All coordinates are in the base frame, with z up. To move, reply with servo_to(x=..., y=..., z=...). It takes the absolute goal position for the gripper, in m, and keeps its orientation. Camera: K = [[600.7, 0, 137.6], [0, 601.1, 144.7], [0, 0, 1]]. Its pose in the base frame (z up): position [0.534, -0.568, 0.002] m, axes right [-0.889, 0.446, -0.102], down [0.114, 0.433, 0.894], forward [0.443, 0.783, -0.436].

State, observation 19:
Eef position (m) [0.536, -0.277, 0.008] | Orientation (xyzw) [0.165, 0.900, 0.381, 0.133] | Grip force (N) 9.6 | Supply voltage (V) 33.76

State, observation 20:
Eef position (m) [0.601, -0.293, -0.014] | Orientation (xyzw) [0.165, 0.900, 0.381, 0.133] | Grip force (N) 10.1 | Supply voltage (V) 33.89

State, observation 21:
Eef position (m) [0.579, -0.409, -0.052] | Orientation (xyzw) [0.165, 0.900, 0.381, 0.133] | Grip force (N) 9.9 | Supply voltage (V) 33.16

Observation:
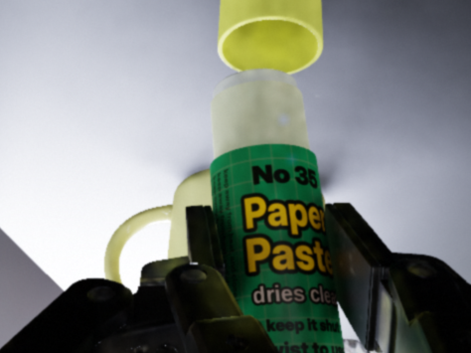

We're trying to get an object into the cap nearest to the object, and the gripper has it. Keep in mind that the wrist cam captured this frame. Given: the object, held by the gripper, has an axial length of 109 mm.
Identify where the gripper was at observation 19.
[0.536, -0.277, 0.008]
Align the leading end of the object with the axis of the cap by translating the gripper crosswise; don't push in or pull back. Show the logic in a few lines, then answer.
Now at [0.579, -0.409, -0.052]
Move by [-0.006, -0.006, 0.000]
x: 0.579 - 0.006 = 0.573
y: -0.409 - 0.006 = -0.415
z: -0.052 + 0.000 = -0.052
=> servo_to(x=0.573, y=-0.415, z=-0.052)
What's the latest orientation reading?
[0.165, 0.900, 0.381, 0.133]
